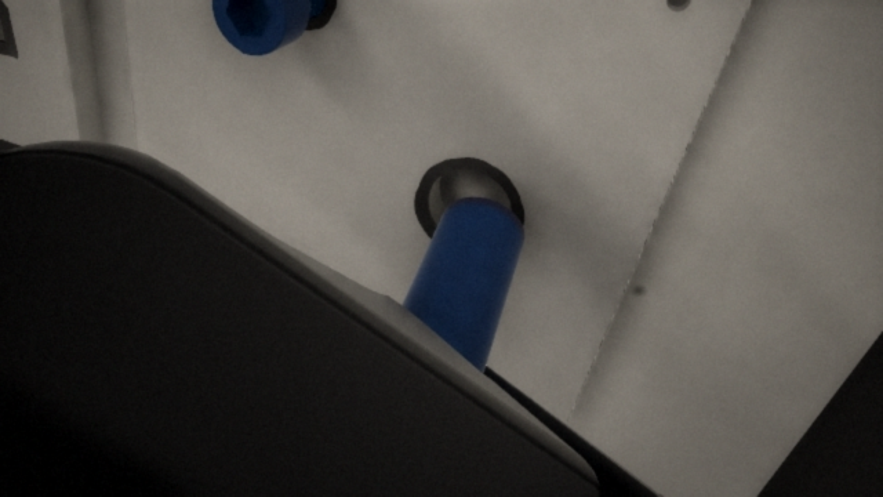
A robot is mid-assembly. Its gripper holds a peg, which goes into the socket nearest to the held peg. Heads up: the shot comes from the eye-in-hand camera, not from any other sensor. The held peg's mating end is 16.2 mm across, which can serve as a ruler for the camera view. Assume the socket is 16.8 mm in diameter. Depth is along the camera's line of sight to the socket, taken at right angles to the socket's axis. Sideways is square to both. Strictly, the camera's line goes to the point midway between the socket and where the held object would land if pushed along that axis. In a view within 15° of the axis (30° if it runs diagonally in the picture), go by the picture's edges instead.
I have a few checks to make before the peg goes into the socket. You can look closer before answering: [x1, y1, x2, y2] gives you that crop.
[360, 80, 640, 360]
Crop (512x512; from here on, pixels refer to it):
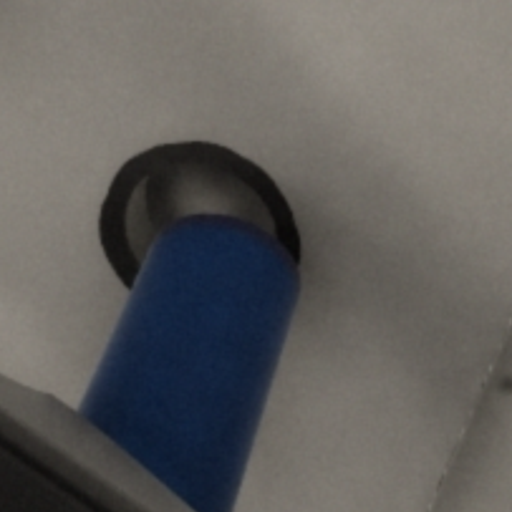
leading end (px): [225, 270]
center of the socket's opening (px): [198, 236]
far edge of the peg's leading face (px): [196, 315]
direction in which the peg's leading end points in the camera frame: [0.30, -0.69, 0.66]
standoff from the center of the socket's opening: 0.0042 m
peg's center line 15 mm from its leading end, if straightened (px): [184, 346]
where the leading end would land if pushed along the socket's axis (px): [235, 252]
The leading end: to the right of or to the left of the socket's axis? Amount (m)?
right, 0.0042 m
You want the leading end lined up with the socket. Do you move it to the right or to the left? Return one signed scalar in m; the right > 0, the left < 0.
-0.0042
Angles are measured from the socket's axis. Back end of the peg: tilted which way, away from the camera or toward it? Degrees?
Away from the camera, 13°
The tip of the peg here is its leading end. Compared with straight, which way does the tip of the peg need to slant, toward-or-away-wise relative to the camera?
Away from the camera
